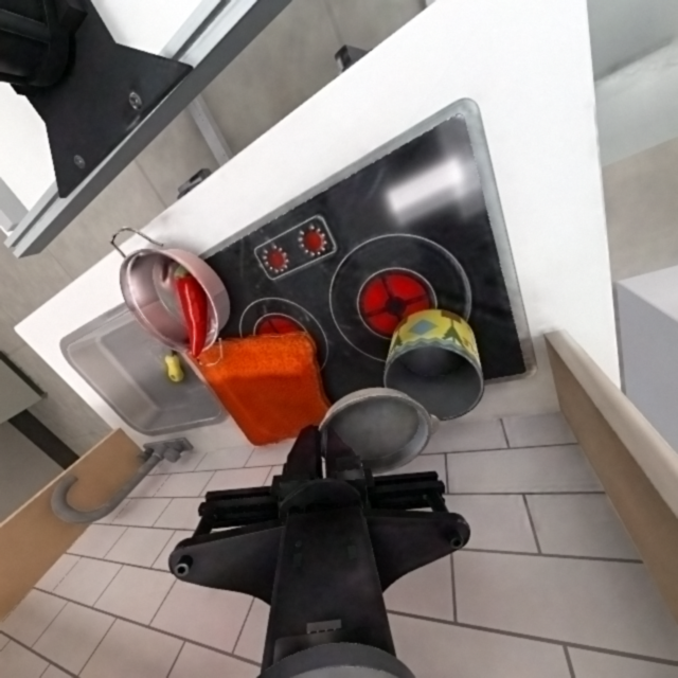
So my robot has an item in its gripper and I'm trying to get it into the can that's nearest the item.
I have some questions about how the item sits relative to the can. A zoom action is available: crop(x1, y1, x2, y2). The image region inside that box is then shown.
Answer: crop(240, 220, 520, 500)
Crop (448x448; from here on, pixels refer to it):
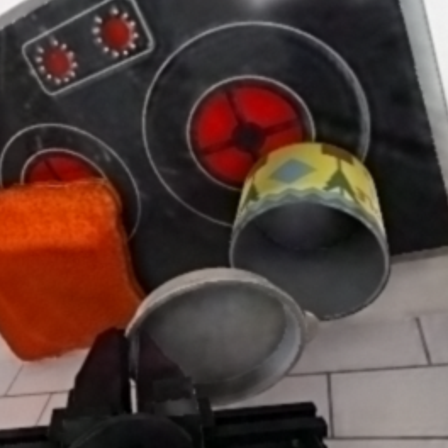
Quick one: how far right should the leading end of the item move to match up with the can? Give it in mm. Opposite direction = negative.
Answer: 32
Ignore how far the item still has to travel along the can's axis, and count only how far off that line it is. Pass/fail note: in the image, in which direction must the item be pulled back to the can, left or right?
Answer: Right
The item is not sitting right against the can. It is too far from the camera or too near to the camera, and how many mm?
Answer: Too far from the camera, by 7 mm.
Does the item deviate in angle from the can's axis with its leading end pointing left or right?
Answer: Left
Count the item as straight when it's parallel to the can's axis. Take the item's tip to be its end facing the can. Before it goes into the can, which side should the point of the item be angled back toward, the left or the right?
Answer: It should be angled back toward the right.
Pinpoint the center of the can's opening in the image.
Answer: (304, 264)
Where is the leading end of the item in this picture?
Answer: (210, 328)
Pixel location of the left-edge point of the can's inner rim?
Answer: (232, 252)
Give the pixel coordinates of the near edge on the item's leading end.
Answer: (214, 267)
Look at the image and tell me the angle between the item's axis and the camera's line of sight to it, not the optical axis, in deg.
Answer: 49°
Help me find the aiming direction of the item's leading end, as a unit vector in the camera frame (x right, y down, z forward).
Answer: [-0.08, -0.51, 0.86]
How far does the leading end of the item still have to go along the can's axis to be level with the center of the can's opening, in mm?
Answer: 37 mm
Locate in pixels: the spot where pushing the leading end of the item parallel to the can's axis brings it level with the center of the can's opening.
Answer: (226, 264)
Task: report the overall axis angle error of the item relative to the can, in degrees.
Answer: 21°
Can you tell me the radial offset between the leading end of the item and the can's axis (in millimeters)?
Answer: 32 mm
